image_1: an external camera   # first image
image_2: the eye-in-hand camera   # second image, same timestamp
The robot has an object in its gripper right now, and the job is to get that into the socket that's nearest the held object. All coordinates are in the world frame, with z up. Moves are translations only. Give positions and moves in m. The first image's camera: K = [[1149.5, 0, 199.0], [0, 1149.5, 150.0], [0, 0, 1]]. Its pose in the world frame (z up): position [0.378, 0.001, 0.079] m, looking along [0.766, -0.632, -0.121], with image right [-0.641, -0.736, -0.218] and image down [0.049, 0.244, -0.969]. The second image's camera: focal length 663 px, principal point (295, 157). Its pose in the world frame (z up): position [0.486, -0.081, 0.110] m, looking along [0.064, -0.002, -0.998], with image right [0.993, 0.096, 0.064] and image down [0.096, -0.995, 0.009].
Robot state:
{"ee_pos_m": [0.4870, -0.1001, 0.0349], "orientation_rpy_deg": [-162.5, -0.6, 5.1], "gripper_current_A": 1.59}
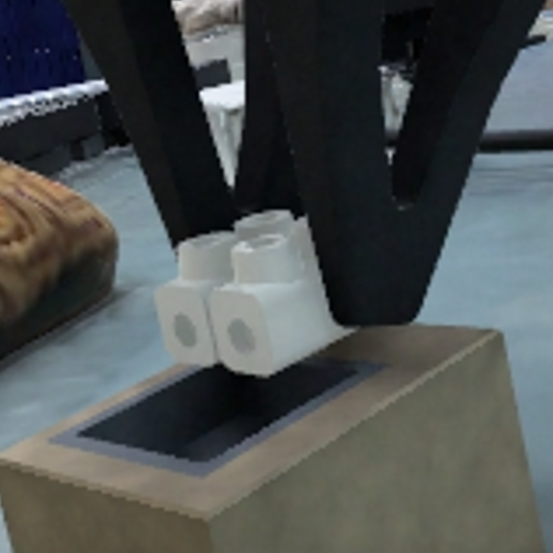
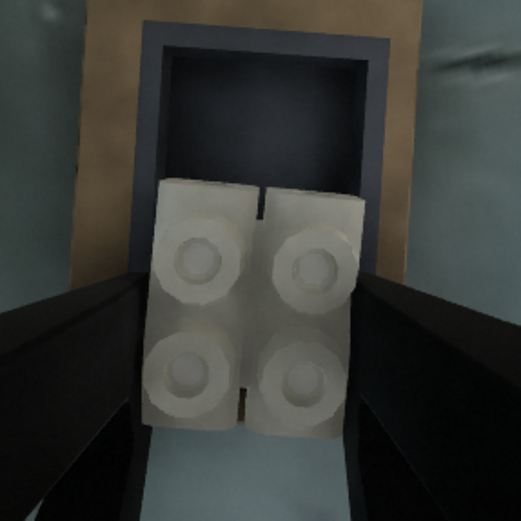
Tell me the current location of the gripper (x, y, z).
[0.4870, -0.1001, 0.0349]

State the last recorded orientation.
[-162.5, -0.6, 5.1]
